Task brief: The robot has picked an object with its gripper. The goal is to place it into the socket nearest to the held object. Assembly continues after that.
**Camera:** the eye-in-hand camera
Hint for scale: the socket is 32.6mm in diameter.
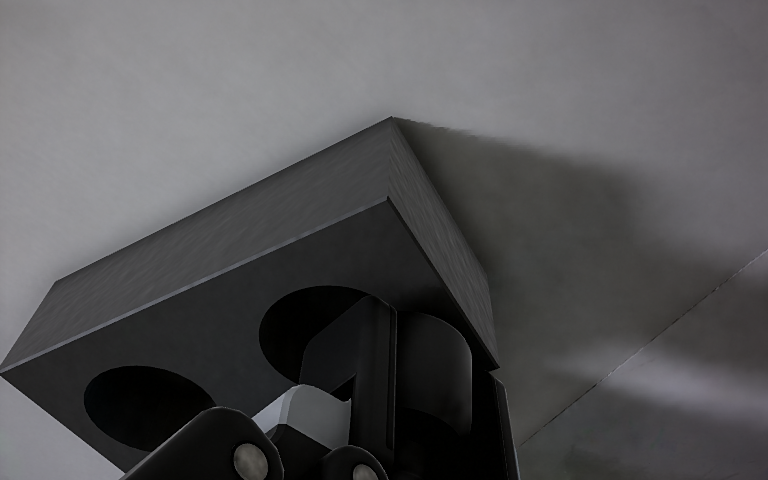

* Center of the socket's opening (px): (333, 342)
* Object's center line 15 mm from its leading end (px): (400, 412)
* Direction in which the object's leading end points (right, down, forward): [0.10, -0.65, 0.75]
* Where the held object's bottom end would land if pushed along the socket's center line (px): (406, 343)
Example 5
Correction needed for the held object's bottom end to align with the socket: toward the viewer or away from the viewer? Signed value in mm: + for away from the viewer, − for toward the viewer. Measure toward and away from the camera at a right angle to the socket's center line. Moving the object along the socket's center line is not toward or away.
+1.3
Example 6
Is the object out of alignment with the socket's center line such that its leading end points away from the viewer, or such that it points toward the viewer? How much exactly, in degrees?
Toward, 5 degrees
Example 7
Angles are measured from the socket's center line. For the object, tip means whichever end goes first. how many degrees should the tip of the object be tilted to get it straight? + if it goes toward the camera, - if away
-5°
